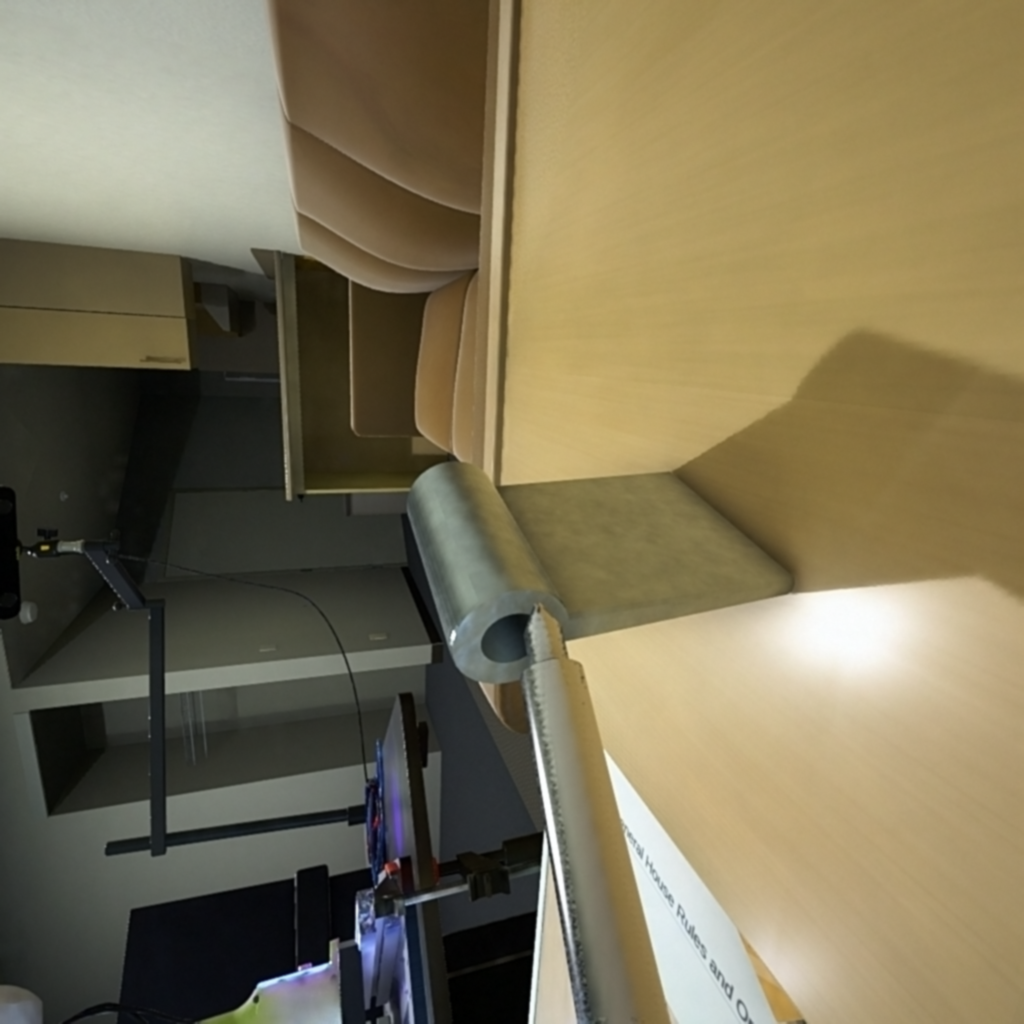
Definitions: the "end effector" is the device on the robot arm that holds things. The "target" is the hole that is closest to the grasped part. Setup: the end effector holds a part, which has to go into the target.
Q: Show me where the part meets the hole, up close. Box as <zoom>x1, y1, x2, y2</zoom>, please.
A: <zoom>420, 410, 750, 740</zoom>
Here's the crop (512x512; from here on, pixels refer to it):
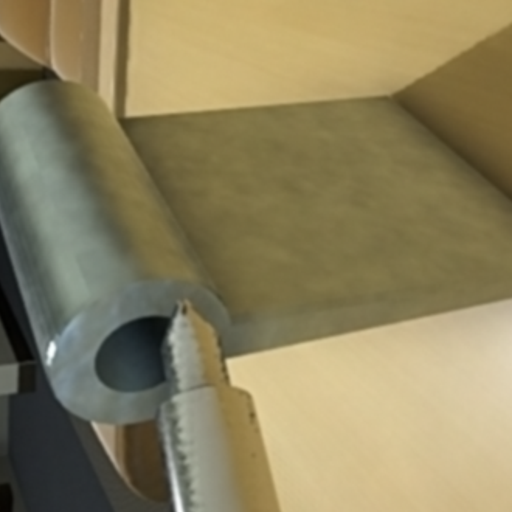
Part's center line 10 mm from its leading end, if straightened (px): [217, 369]
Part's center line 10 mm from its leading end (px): [200, 390]
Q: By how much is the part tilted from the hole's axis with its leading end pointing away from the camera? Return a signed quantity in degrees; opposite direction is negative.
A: -13
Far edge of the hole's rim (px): [158, 385]
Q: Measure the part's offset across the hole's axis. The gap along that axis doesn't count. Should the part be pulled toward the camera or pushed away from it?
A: pushed
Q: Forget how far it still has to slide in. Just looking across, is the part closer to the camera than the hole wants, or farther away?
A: closer
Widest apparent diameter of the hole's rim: 100 px
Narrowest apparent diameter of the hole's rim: 70 px
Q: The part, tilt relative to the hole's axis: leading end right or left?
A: Right
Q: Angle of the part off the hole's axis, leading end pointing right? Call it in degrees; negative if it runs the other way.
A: +13
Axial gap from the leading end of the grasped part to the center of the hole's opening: 2.9 mm
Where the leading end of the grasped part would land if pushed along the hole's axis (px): [173, 285]
